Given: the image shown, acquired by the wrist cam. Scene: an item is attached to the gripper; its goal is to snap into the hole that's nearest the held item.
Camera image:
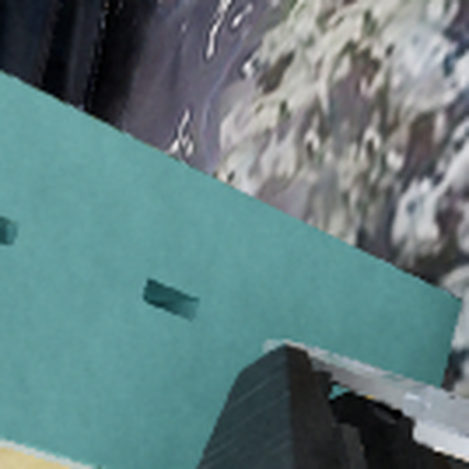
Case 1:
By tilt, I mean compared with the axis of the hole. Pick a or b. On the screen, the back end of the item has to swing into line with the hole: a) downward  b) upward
b

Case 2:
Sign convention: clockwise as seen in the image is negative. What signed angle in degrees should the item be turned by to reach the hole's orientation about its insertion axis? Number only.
-12

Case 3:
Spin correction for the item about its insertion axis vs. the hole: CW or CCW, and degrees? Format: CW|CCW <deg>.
CW 12

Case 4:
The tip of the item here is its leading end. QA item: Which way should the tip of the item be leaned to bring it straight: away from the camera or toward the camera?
The tip should be leaned 6° toward the camera.

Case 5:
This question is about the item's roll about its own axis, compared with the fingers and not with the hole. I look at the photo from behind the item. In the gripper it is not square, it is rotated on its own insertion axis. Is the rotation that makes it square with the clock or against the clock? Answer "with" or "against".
with

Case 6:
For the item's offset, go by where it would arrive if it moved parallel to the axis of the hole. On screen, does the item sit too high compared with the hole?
No
